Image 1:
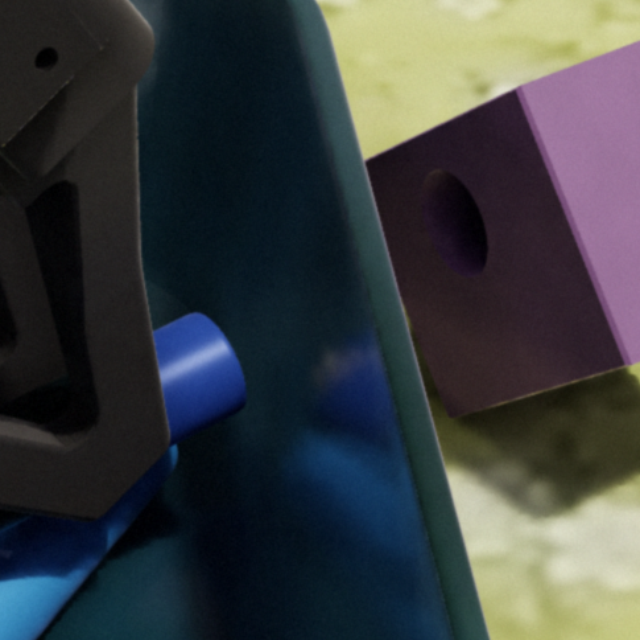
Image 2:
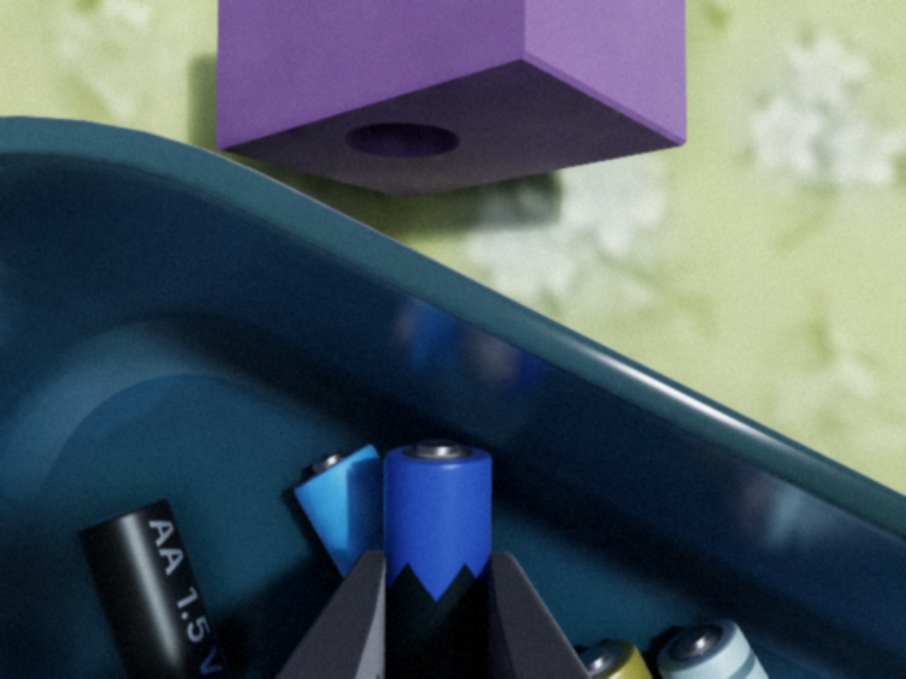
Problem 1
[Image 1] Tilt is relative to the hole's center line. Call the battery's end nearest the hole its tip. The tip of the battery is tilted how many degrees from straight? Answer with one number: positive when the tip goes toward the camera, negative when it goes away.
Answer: +4°

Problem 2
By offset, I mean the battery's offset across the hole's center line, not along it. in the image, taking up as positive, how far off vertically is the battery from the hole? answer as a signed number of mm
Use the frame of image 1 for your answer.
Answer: -5 mm

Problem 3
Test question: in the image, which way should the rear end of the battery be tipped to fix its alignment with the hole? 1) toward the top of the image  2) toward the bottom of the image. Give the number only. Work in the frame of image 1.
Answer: 1

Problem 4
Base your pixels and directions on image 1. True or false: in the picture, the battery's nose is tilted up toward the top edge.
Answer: True

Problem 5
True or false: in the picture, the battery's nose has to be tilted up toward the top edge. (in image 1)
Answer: False

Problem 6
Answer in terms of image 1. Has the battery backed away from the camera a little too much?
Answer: No

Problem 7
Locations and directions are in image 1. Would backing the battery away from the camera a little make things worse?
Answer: No

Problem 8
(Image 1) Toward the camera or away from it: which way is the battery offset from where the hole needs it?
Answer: Toward
